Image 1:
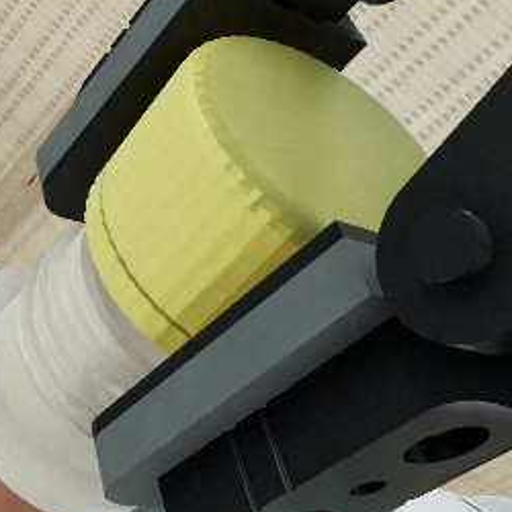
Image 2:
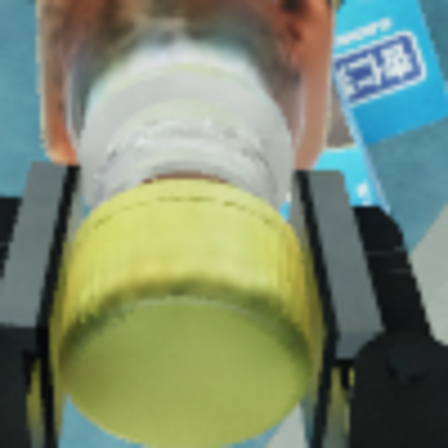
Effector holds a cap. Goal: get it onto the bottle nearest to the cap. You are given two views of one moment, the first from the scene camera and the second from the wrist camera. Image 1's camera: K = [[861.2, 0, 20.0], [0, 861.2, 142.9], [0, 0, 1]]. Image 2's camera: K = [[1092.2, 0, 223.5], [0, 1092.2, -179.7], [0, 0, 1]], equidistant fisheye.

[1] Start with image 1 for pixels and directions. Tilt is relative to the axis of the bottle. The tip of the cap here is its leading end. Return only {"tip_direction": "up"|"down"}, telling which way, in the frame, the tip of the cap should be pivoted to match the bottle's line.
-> {"tip_direction": "up"}
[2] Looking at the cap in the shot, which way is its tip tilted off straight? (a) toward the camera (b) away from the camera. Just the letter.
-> b
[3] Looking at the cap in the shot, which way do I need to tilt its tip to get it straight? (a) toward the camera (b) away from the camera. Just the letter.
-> a
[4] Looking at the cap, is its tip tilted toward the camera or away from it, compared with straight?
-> away
